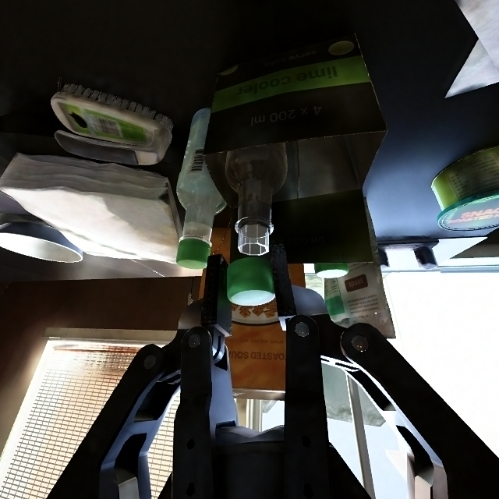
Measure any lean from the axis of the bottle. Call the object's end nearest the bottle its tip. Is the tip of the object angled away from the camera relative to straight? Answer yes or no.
yes
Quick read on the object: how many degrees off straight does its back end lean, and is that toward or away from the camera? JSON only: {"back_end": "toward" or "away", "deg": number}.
{"back_end": "toward", "deg": 10}
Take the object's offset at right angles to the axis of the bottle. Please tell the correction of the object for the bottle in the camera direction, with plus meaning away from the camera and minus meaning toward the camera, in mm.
+12.9 mm
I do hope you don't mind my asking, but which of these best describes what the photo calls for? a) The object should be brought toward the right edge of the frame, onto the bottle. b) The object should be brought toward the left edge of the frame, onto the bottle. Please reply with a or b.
a
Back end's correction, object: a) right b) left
b
